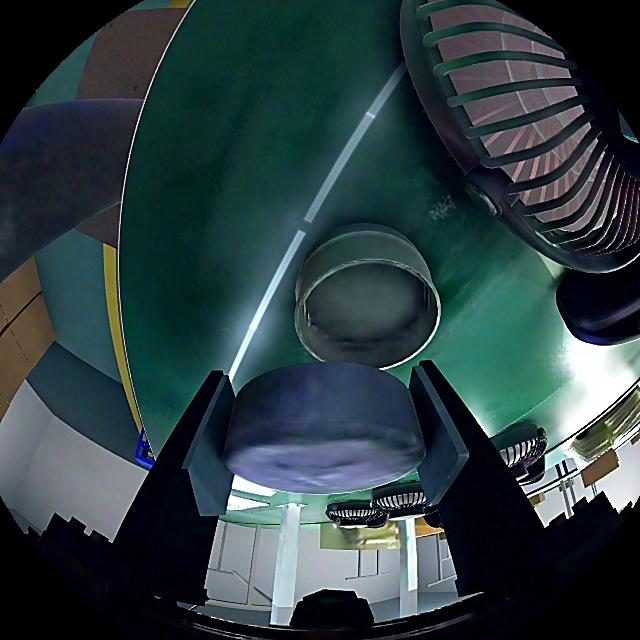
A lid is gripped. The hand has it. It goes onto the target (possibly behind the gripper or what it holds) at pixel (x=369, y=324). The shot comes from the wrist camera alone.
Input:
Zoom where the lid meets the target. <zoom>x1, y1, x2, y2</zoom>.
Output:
<zoom>170, 160, 510, 500</zoom>
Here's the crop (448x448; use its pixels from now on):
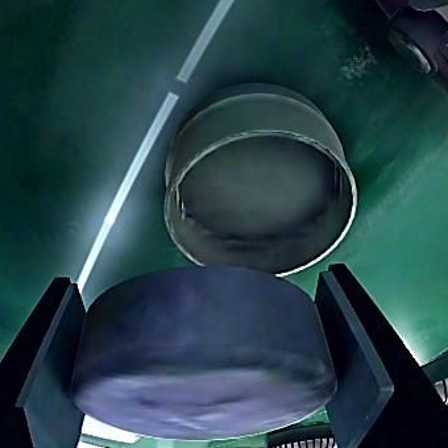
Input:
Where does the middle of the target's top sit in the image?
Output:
(262, 217)
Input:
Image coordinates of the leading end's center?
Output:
(202, 343)
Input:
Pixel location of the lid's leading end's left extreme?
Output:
(90, 346)
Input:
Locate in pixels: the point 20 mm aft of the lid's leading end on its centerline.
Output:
(204, 415)
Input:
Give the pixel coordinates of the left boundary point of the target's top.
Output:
(164, 221)
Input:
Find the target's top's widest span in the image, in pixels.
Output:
194 px
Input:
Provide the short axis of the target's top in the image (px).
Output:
150 px
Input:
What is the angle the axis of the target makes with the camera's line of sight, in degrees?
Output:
41.2 degrees
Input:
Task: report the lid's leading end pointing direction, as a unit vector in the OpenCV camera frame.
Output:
[-0.02, -0.62, 0.78]
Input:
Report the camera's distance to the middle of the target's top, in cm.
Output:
9.8 cm
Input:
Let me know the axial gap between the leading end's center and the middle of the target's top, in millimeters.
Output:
32.6 mm
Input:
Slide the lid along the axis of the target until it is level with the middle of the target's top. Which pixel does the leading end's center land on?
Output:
(206, 254)
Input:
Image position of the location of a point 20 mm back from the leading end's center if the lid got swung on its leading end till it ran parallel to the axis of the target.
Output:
(198, 415)
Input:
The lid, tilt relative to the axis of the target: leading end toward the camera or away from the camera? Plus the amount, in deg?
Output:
Away, 0.8 degrees
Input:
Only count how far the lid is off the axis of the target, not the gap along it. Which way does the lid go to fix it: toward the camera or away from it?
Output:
Toward the camera, 14.9 mm.
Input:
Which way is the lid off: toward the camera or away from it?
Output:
Away from the camera, 14.9 mm.
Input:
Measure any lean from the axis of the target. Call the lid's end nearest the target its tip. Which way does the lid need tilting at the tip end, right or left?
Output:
Right
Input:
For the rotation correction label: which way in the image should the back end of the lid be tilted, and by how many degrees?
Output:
Left, 4.3°
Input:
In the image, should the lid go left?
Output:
No
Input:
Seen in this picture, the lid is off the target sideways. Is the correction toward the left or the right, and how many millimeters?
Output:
Toward the right, 17.7 mm
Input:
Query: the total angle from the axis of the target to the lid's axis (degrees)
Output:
4.4 degrees
